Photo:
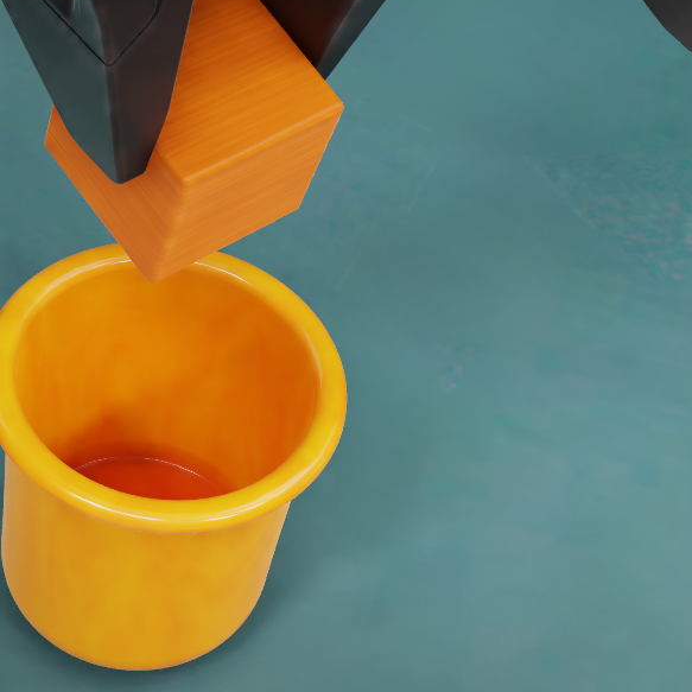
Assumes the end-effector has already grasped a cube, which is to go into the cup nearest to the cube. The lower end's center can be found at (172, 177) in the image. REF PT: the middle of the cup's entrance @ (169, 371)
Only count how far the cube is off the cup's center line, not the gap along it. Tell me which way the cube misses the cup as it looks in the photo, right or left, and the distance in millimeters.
Left, 4 millimeters

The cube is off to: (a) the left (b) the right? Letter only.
a

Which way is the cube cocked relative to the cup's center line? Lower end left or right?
Left

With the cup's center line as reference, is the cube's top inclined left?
No

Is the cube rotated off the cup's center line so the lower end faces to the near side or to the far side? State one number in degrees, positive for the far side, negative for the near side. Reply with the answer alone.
10

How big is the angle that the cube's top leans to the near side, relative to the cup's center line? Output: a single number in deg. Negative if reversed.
10

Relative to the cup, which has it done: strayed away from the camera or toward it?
toward

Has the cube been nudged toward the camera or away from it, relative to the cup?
Toward it
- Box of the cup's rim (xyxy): [10, 256, 321, 499]
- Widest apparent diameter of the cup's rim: 312 px
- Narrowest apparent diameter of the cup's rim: 240 px
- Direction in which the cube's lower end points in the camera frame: [-0.31, 0.47, 0.83]
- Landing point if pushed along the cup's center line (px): (130, 434)
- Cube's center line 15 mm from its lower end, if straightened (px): (185, 97)
